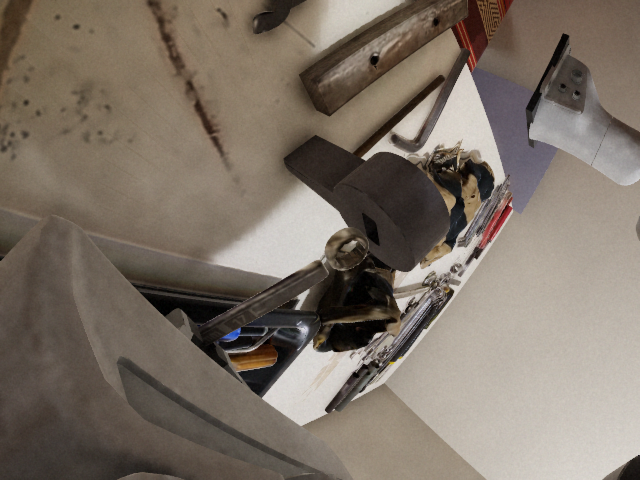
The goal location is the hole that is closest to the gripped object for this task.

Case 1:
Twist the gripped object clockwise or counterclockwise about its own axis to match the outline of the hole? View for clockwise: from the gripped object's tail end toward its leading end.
Clockwise
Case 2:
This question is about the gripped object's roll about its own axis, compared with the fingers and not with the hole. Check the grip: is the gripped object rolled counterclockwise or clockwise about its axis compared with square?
Clockwise
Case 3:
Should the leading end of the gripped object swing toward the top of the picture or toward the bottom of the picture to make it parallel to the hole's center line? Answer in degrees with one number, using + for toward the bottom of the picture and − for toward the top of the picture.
-10
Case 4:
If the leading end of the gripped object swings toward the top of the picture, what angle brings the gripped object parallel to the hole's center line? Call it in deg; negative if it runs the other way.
+10
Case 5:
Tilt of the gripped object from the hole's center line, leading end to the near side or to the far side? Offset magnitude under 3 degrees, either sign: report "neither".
Near side
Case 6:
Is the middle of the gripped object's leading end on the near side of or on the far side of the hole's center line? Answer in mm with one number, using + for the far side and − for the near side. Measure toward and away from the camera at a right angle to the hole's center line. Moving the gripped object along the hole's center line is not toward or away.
-5.5
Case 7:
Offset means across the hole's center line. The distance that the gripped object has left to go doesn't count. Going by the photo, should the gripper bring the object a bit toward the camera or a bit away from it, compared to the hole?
A bit away from the camera, 5.5 mm.
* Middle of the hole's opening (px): (371,230)
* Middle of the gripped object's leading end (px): (365,237)
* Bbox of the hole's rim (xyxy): [361, 211, 380, 247]
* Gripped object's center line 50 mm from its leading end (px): (278,290)
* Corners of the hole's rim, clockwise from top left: (361,211), (376,222), (380,247), (366,236)
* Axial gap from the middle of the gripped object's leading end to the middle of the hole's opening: 6.7 mm
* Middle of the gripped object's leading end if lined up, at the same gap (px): (362,238)
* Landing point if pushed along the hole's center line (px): (374,228)
